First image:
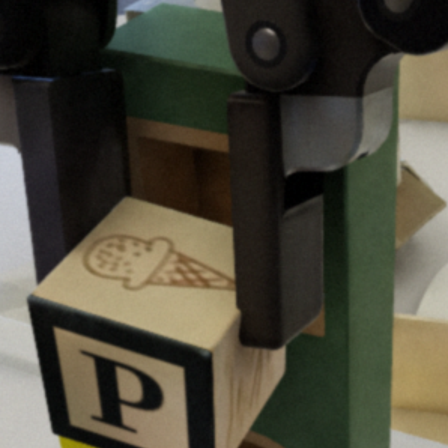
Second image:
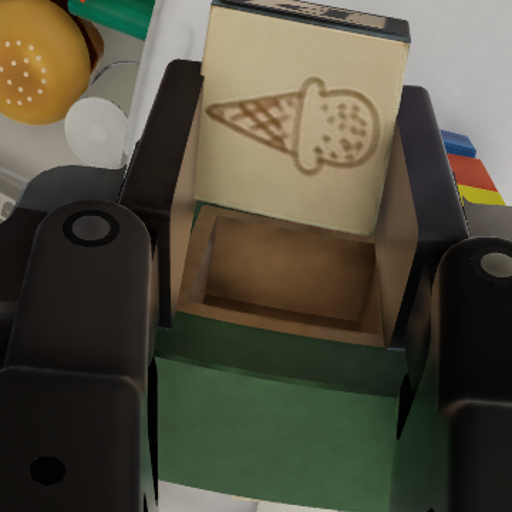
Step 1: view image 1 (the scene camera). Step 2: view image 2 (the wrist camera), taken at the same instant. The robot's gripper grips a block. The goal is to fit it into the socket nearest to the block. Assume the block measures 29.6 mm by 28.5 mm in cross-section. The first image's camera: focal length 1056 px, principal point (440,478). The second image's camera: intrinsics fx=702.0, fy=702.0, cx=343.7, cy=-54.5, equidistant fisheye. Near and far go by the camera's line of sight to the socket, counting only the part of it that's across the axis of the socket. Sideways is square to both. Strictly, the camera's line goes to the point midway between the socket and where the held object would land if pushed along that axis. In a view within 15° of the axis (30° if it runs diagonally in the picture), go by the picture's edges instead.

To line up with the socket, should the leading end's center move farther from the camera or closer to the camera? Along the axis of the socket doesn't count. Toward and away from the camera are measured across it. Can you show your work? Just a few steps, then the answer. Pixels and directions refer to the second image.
The second image: leading end at (290,191), socket at (294,271)
The first image: leading end at (209,287), socket at (225,230)
Let g be the gap along the axis, d the offset away from the second image's camera, and s the offset to the right in the second image
s ≈ -3.3 mm
In the second image it looks 13.3 mm out along the axis: 0.86 g + 0.52 d + 0.01 s = 13.3
In the first image it looks 5.0 mm across the axis (down is positive): 0.66 d - 0.75 s = 5.0
Solving: g = 13.2 mm, d = 3.8 mm
Answer: closer
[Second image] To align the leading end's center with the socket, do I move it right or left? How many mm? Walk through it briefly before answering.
Leading end at (290,191), socket at (294,271)
Gap along the axis ≈ 13.2 mm
Pushed straight in, it lands at (277,257)
Its miss has a component of 19.6 px left
Scale that way ≈ 5.85 px/mm
Offset = 19.6 / 5.85 = 3.4 mm
Answer: right, 3.4 mm
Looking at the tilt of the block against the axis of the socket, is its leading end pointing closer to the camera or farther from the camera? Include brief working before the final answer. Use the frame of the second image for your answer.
If it were straight, the block would be seen about 65° from end-on
It's seen about 70° from end-on
Its tail end leans 70 - 65 = 5° farther from the camera, so its leading end points closer to the camera
Answer: closer
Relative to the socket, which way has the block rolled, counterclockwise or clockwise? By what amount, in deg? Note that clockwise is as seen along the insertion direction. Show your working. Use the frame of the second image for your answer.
Across its leading end, its midline runs from (206,171) to (377,208)
Matched to the socket, that would run from (204,174) to (377,204)
So it's rolled about 7° clockwise
Answer: clockwise, 7 degrees
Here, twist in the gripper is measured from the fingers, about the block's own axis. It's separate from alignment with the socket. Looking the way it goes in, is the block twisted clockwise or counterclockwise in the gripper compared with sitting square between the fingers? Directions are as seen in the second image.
It's twisted clockwise in the gripper.
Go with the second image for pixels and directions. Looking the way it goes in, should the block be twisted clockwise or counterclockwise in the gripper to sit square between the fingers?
It should be twisted counterclockwise in the gripper.
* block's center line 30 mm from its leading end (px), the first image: (125,393)
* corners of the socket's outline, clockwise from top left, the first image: (136,135), (302,166), (308,319), (157,287)
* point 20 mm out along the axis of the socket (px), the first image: (171,282)
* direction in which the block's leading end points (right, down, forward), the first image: [0.29, -0.67, 0.68]
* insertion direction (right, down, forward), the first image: [0.30, -0.61, 0.74]
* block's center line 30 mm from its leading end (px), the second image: (321,16)
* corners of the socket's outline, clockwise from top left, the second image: (217,215), (381,244), (392,336), (186,300)
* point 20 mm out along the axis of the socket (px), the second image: (316,167)
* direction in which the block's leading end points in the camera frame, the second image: [-0.18, 0.98, -0.01]
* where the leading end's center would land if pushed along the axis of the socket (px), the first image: (242,253)
